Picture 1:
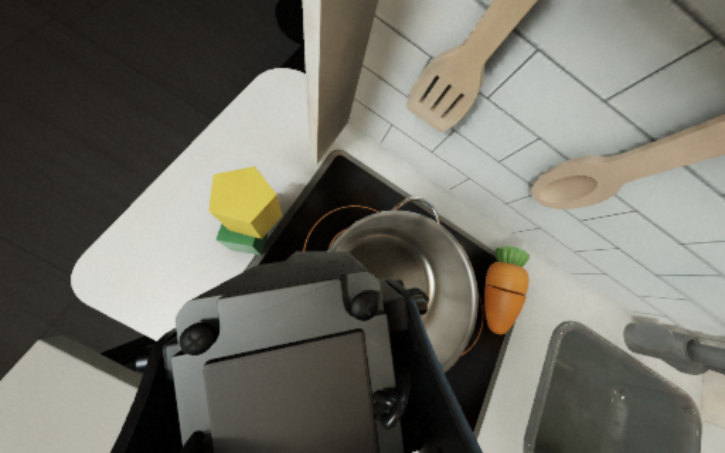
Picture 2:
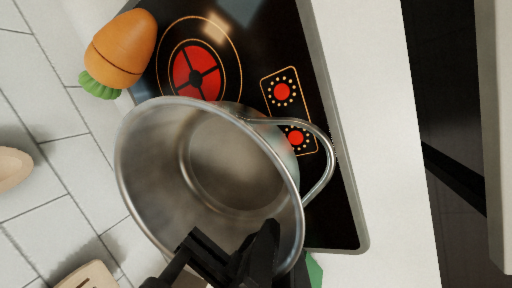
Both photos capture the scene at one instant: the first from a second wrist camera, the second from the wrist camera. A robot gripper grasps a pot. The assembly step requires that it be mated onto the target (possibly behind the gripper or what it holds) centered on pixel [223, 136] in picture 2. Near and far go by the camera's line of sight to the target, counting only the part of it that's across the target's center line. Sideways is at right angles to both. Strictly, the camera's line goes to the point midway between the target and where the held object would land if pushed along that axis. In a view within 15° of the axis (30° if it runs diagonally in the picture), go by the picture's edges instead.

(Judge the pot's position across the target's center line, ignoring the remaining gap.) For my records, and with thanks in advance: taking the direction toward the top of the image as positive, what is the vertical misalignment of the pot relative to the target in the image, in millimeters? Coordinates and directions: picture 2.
-27.0 mm
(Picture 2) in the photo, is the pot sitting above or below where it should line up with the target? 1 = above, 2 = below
2
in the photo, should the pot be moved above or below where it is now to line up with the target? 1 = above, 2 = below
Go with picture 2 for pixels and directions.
1
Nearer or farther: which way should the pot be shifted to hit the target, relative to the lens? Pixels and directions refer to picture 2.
Farther
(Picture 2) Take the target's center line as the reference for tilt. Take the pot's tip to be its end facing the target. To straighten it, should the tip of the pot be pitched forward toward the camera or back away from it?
The tip should be pitched forward toward the camera.
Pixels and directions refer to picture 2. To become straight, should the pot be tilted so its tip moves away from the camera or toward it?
It should be tilted so its tip moves toward the camera.
